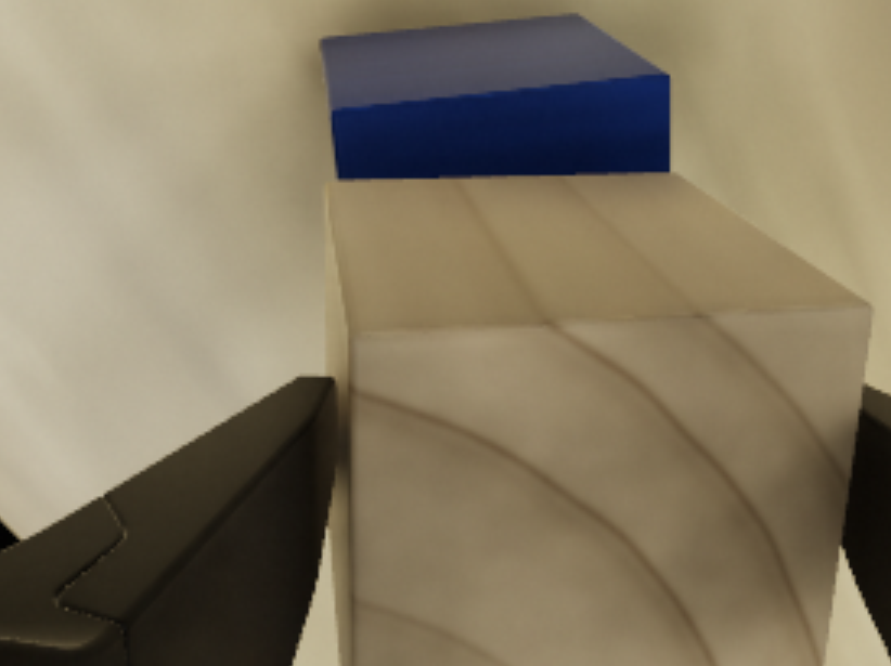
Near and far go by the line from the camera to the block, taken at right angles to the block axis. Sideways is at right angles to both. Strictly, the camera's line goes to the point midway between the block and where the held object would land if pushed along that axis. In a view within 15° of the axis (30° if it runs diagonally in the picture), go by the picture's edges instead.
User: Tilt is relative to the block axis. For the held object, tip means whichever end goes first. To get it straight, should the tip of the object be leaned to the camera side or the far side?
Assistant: Lean it 4° to the camera side.

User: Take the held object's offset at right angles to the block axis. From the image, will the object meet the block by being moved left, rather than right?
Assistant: No

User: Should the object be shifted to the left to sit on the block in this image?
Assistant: No

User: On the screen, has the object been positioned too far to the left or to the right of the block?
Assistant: It has been positioned too far to the left.

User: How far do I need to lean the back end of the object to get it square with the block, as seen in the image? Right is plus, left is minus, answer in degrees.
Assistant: -2°

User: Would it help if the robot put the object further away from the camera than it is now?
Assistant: No

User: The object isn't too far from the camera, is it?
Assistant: Yes, it is.

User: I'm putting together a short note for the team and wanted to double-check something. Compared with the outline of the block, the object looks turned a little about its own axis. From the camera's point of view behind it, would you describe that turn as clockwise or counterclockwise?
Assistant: Clockwise
